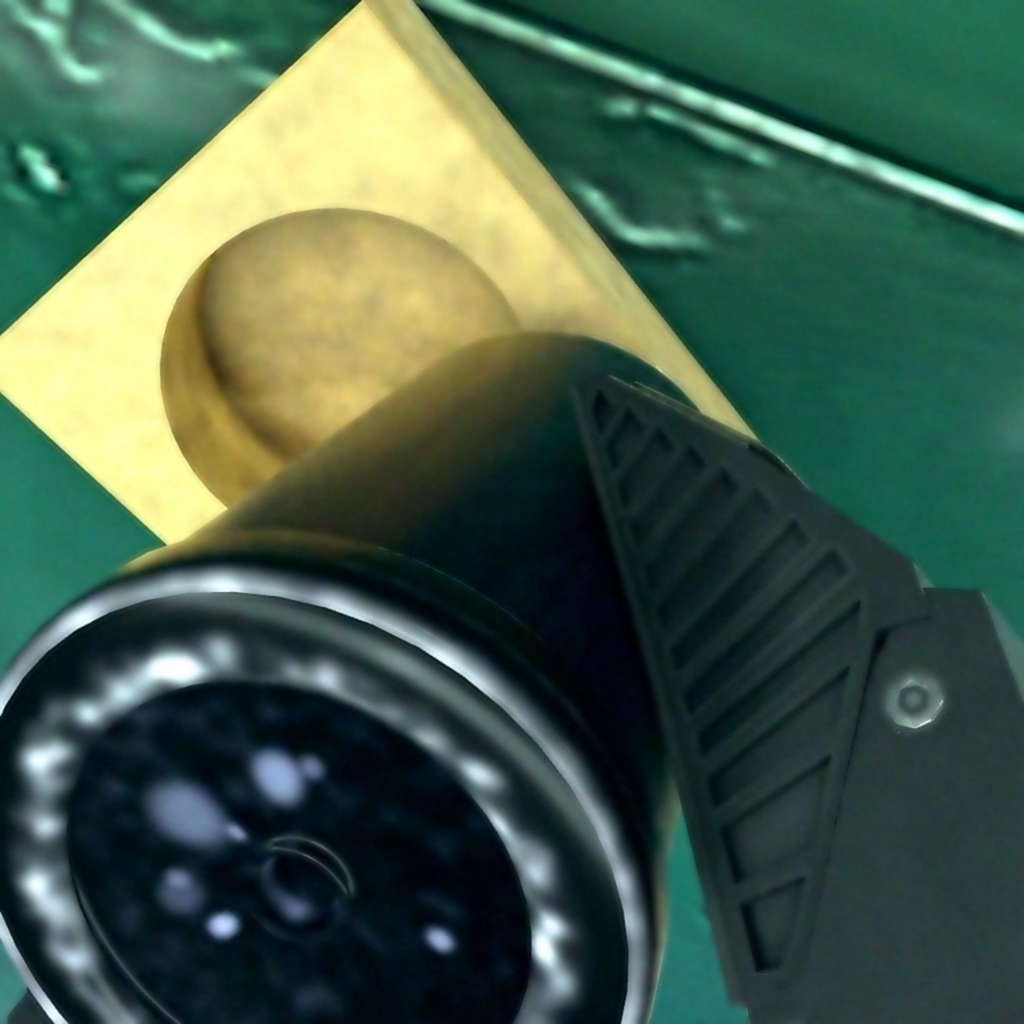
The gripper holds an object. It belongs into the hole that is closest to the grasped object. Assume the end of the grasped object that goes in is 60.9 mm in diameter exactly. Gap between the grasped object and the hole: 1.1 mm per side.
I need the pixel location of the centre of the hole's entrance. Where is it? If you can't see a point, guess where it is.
(348, 395)
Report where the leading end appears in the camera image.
(547, 517)
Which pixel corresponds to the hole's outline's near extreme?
(365, 210)
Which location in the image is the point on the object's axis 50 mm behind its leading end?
(454, 657)
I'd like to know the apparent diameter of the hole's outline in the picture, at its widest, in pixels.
380 px
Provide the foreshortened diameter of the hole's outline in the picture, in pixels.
342 px
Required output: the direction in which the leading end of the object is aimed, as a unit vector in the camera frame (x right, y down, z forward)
[0.25, -0.34, 0.91]
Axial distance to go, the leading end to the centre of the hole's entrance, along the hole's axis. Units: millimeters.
18 mm
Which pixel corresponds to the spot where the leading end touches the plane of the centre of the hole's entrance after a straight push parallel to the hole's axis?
(545, 466)
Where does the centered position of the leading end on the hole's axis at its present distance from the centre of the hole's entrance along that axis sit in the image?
(332, 441)
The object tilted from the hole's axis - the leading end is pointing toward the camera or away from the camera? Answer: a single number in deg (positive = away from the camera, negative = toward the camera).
6
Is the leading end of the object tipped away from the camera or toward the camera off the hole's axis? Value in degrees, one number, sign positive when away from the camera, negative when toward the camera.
6
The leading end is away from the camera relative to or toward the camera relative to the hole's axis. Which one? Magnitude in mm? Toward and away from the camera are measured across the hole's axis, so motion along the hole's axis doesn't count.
Away, 8 mm
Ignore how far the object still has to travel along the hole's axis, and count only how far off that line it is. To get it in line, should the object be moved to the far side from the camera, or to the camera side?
To the camera side, 8 mm.
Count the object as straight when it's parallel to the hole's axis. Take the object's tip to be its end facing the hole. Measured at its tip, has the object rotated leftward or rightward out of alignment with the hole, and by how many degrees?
Rightward, 15°
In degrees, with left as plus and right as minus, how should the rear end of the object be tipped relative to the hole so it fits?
-15°
